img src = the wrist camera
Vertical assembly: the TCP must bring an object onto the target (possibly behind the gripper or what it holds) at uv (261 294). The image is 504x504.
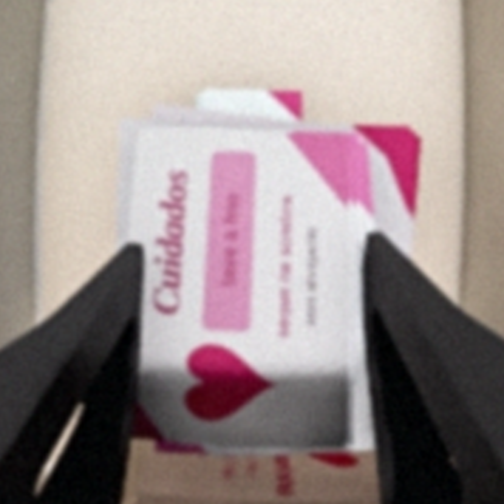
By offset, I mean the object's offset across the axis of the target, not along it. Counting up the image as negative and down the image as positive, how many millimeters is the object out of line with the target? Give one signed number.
-5.7 mm

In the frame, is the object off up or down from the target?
up

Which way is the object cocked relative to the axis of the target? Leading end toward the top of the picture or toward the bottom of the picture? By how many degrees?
19 degrees down

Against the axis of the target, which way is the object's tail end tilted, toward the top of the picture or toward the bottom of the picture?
up

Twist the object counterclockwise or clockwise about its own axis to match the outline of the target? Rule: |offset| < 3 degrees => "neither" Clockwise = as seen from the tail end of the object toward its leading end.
neither

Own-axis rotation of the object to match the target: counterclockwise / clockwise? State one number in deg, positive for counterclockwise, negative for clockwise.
0
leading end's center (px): (267, 294)
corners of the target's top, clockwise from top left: (118, 117), (412, 124), (392, 440), (116, 433)

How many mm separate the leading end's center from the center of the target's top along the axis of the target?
Can't tell exactly when looking along the axis: about 19 to 34 mm. A look from the side would help.
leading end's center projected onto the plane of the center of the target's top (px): (265, 271)
